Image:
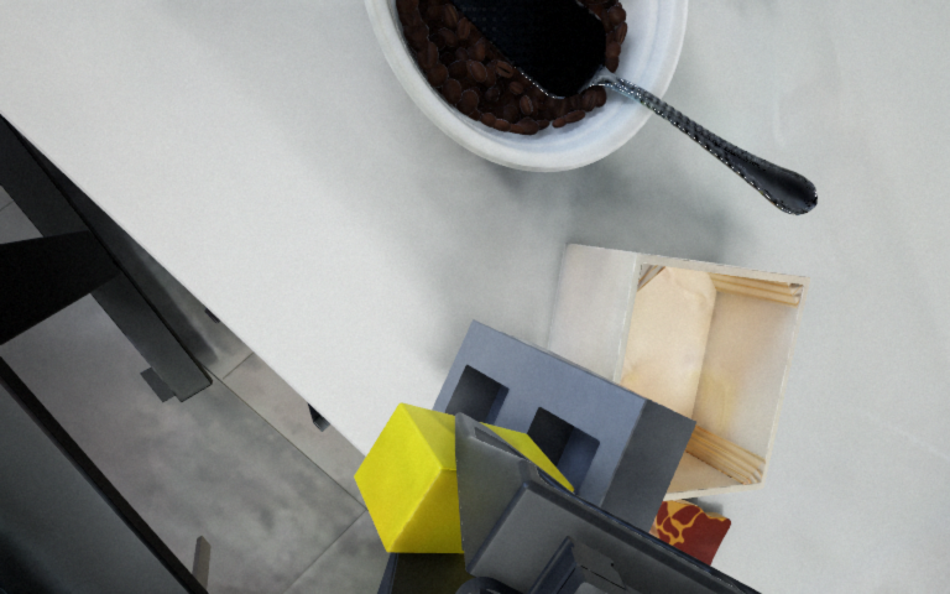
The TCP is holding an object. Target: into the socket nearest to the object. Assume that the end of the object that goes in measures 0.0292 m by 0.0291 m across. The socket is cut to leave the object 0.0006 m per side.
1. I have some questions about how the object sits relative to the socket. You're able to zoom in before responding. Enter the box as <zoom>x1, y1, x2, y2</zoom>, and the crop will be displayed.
<zoom>310, 304, 600, 594</zoom>
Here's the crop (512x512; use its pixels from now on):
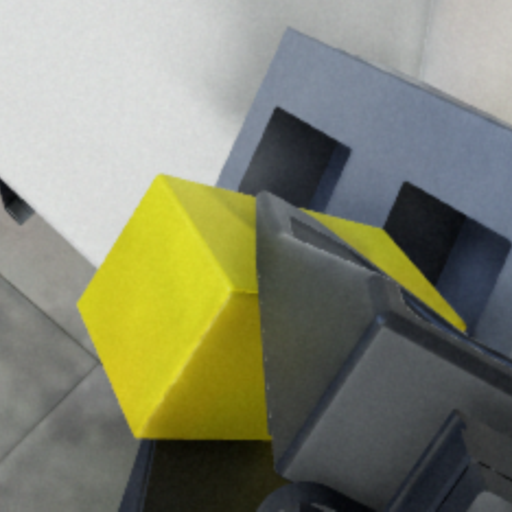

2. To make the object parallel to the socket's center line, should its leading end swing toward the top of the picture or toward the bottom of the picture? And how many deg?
down, 1 degree

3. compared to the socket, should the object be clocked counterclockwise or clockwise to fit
counterclockwise

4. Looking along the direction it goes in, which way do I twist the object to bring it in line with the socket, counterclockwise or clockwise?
Twist it 13° counterclockwise.

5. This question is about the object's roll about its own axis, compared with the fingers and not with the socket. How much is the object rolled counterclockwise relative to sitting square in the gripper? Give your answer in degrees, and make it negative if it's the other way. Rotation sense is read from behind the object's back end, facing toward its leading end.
-1

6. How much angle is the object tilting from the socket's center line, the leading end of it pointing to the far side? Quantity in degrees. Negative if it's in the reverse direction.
-1

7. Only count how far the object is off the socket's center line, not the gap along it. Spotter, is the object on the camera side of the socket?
No

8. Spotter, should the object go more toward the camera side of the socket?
Yes

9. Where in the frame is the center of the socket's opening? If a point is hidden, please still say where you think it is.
(425, 277)

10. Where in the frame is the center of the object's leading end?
(384, 330)

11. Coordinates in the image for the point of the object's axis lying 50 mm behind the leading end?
(194, 306)

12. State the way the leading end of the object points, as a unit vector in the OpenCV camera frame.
[0.70, 0.32, 0.64]

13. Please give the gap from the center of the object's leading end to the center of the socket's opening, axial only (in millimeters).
4 mm

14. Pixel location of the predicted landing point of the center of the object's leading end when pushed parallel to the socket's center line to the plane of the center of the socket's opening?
(397, 332)

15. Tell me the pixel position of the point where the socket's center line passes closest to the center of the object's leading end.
(412, 274)
